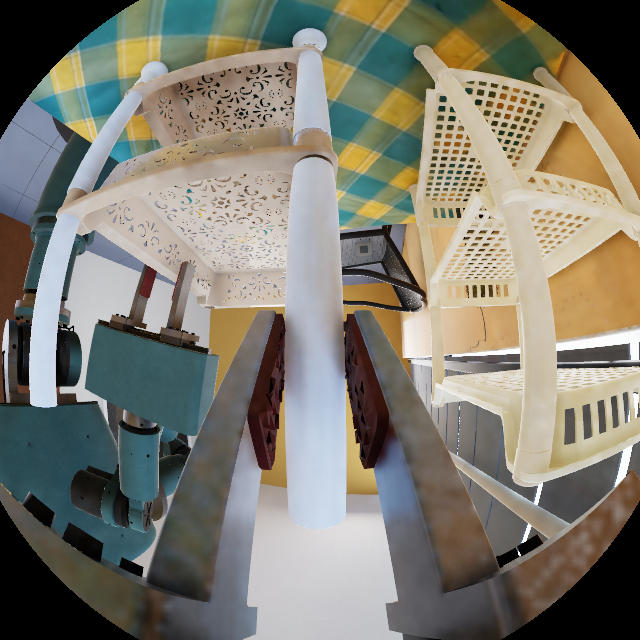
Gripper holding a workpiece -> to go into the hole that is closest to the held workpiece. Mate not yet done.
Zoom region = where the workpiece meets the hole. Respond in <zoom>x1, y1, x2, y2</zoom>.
<zoom>210, 110, 430, 330</zoom>
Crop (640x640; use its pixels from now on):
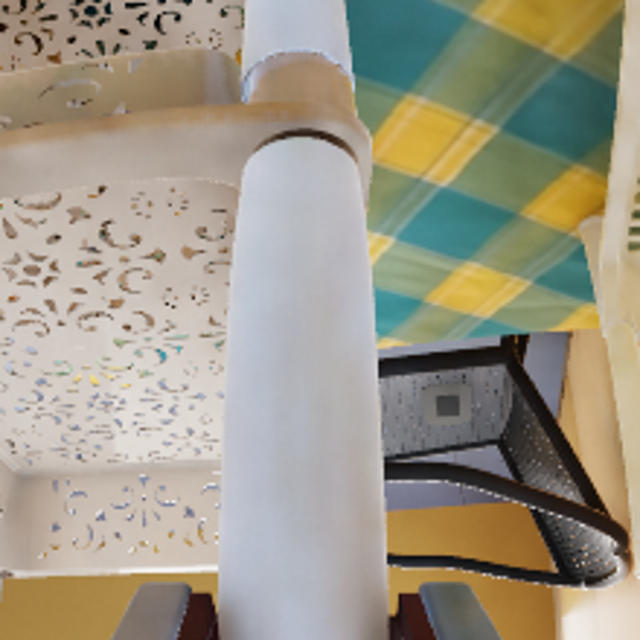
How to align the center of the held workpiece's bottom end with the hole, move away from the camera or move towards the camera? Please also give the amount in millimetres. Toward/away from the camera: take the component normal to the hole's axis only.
9 mm away
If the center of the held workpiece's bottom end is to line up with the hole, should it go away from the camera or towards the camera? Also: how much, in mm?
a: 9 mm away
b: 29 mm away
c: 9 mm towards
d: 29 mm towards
a
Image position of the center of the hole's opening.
(303, 166)
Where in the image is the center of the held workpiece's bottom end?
(300, 175)
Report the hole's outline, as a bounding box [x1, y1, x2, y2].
[247, 128, 357, 201]
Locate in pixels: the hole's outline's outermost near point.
(302, 128)
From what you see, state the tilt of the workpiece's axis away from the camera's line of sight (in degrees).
46
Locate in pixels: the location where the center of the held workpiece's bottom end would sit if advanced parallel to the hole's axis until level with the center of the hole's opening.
(300, 125)
